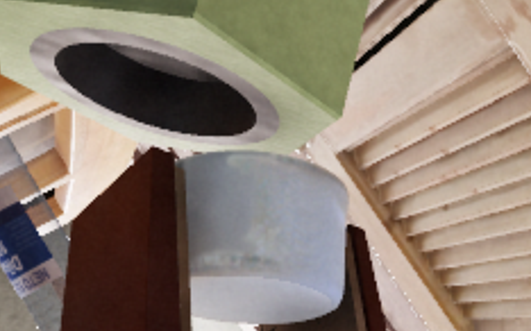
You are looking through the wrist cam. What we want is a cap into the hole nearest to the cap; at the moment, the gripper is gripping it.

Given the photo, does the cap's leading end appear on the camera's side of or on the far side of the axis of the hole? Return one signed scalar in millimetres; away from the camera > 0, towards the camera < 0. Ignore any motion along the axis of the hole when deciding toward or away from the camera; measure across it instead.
0

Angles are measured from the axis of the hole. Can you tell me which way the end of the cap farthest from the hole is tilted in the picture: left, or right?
Right

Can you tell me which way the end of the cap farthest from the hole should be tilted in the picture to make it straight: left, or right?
Left

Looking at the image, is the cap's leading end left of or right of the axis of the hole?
Right

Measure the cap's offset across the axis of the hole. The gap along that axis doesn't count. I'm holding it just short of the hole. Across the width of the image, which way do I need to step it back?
To the left.

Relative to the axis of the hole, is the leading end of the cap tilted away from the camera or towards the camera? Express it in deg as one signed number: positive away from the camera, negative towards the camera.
11.3

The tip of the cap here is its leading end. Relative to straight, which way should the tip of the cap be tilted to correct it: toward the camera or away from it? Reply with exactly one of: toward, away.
toward
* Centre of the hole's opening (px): [156, 95]
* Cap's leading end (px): [249, 196]
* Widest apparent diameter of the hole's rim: 212 px
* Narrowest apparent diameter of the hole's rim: 72 px
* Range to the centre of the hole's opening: 11.5 cm
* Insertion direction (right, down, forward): [0.24, -0.96, 0.16]
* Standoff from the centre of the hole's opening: 12 mm
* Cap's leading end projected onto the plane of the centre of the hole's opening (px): [267, 127]
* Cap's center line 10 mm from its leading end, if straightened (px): [234, 256]
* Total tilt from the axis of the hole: 14.4 degrees
